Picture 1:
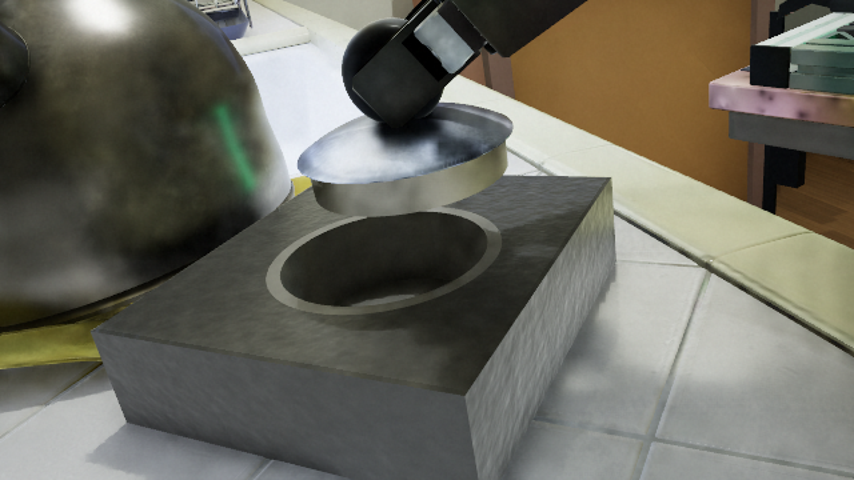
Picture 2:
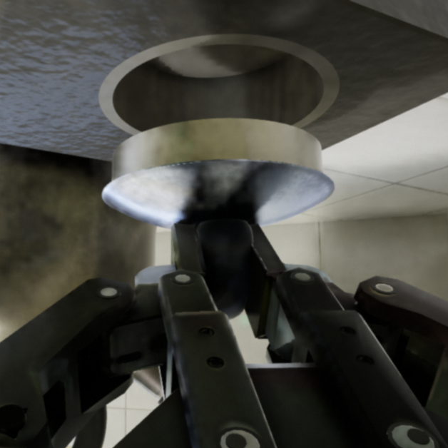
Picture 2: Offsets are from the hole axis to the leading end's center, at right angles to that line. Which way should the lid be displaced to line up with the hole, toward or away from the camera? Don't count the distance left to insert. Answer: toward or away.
away
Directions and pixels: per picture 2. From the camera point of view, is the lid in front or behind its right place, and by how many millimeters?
In front, 14.6 mm
